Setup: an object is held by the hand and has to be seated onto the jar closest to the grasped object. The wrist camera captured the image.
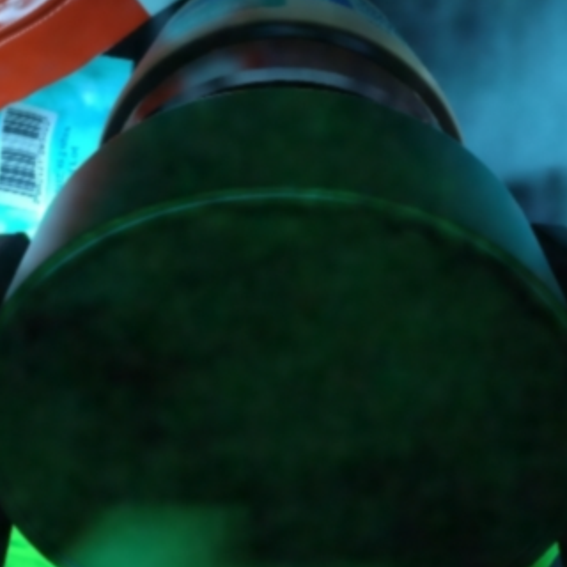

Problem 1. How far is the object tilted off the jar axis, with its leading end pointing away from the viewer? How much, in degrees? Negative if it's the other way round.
-7
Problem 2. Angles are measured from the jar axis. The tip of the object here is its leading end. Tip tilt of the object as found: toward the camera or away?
As found, the tip is tilted 7° toward the camera.
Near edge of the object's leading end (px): (275, 87)
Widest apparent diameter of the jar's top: 407 px
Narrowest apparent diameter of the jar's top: 360 px
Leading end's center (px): (281, 324)
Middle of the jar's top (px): (282, 264)
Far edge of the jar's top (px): (285, 431)
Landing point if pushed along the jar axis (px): (280, 268)
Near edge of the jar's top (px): (278, 66)
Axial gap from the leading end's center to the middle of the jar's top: 14.6 mm
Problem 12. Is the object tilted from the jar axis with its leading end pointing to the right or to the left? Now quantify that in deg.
Right, 1 degree
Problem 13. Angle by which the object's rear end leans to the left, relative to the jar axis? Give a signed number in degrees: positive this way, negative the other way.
1
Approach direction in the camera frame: [0.04, -0.32, 0.95]
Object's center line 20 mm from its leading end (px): (280, 451)
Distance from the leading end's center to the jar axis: 0.7 mm
